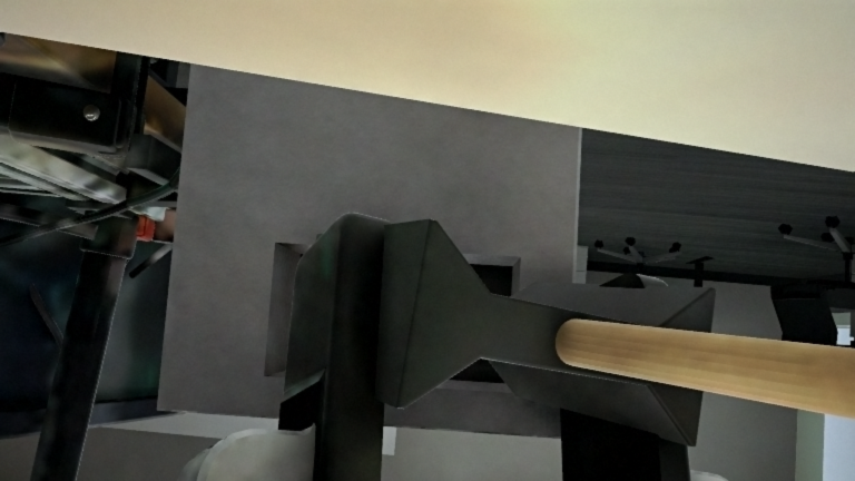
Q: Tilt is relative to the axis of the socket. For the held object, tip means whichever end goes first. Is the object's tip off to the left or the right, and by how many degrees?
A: The left, 27.2°
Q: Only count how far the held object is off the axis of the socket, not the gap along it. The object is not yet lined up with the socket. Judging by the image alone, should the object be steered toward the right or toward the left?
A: Toward the left
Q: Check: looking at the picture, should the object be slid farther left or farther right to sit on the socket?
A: Farther left
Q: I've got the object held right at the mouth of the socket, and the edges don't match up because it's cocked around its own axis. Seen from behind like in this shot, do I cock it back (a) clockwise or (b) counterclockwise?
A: b
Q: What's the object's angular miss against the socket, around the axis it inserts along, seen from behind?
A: 6.6 degrees clockwise
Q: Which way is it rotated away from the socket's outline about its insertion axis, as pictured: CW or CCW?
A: CW
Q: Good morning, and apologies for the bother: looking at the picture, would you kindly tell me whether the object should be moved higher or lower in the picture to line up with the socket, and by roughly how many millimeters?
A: Higher, by 0.7 mm
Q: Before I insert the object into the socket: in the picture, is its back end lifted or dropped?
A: Dropped
